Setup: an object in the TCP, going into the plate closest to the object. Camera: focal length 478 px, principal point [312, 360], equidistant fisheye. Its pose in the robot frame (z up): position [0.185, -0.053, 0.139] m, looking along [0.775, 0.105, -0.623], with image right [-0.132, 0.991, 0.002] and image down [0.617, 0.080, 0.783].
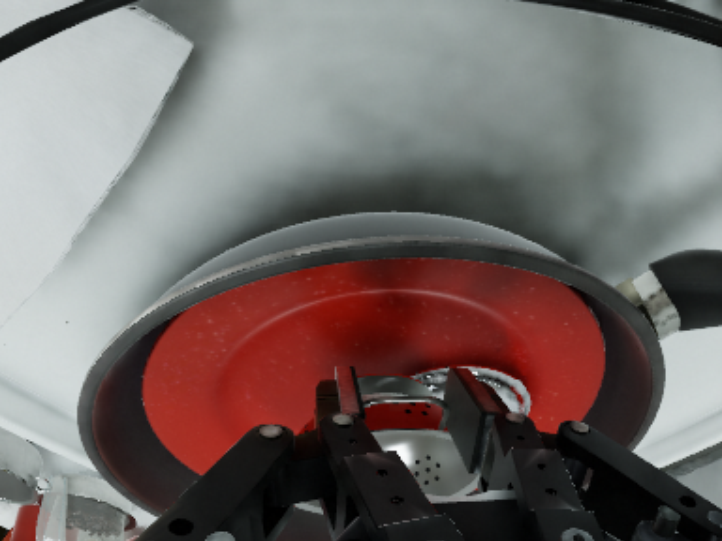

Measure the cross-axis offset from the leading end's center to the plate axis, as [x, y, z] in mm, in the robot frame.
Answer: [31.4, 10.4, 0.0]
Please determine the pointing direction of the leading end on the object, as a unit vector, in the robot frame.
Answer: [-0.04, 0.00, -1.00]
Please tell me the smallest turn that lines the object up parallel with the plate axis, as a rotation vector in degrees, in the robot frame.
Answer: [0, -2, 0]
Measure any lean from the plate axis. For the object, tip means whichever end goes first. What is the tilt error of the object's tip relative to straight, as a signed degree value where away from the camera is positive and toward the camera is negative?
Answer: -2°
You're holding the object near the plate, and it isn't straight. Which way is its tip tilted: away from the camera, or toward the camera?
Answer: toward
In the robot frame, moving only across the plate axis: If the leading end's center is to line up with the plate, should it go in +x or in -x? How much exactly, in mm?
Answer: +x, 31.4 mm
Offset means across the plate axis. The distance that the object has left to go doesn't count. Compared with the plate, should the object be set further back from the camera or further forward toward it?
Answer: Further back
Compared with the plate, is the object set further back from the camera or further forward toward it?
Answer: Further forward
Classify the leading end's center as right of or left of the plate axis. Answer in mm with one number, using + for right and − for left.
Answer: -0.8
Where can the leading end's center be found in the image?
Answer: [375, 406]
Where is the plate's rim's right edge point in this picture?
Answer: [588, 402]
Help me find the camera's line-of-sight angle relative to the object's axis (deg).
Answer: 59°
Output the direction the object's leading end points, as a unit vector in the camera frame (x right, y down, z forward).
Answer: [0.00, -0.80, 0.59]
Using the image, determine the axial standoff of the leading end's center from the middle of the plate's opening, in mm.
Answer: 6.7 mm
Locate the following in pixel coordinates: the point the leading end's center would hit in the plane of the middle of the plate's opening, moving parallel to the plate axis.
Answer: [374, 394]
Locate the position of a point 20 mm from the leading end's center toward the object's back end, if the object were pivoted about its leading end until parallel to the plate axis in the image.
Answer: [379, 441]
